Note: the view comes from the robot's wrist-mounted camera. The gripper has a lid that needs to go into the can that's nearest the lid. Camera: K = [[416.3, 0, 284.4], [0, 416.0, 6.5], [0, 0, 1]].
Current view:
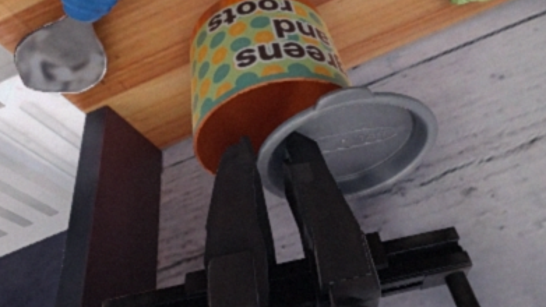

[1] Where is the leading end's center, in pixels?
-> [343, 140]
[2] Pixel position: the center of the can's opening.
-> [281, 138]
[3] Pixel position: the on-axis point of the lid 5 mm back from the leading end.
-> [347, 152]
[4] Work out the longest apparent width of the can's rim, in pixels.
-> 166
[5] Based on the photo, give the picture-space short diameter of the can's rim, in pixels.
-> 96
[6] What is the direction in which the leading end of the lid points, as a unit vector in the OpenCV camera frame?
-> [-0.17, -0.63, 0.76]
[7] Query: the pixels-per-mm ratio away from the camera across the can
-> 1.6
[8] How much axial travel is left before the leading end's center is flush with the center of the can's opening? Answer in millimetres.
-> 5.6 mm
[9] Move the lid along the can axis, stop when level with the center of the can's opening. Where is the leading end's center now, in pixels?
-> [338, 127]
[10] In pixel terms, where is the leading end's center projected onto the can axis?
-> [284, 151]
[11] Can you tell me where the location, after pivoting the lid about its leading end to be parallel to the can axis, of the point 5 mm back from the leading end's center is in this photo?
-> [347, 152]
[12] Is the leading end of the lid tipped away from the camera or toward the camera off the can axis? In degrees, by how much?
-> 1 deg toward
